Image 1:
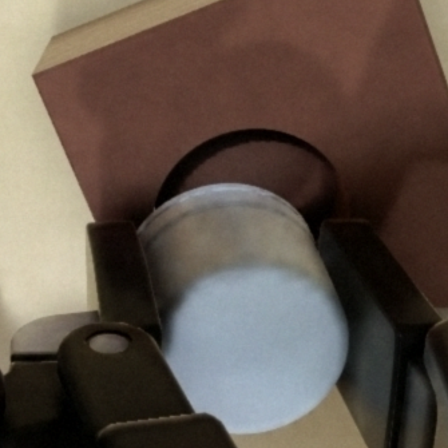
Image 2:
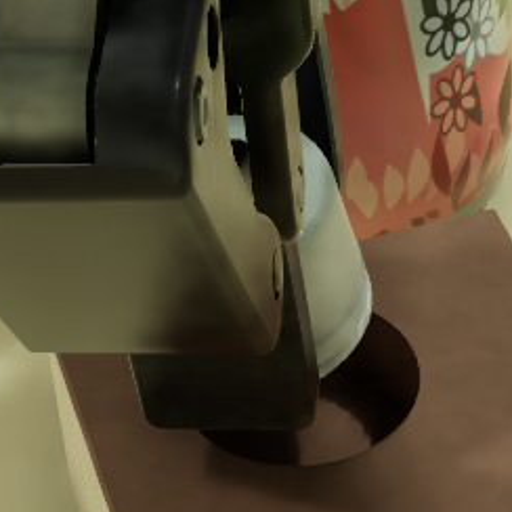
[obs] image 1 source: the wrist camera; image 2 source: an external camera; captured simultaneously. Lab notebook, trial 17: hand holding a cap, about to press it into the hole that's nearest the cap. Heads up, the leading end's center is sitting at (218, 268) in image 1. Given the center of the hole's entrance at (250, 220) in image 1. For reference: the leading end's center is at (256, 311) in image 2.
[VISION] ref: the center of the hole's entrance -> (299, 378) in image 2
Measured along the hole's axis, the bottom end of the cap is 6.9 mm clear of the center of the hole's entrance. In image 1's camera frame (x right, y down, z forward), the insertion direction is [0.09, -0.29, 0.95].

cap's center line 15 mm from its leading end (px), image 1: (235, 317)
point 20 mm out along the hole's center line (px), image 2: (290, 265)
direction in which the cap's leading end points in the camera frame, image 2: [0.10, 0.65, 0.75]
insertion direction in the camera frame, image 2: [-0.01, 0.74, 0.68]
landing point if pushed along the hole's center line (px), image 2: (260, 348)
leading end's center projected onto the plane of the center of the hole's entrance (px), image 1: (216, 252)

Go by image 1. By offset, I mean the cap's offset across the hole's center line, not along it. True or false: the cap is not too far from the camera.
False

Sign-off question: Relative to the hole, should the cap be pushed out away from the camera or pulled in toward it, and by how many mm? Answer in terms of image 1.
In toward the camera, 5 mm

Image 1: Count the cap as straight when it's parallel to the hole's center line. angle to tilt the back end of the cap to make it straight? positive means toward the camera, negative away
+7°

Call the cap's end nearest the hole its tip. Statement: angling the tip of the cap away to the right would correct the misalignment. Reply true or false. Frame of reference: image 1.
true

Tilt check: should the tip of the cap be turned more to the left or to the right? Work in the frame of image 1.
right

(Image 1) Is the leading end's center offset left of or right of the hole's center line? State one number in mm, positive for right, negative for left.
-6

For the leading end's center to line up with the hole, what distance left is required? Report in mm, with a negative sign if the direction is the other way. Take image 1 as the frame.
-6

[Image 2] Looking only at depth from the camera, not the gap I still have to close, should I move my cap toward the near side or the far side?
Toward the near side.

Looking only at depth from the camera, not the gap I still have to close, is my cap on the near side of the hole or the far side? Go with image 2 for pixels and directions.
It's on the far side.
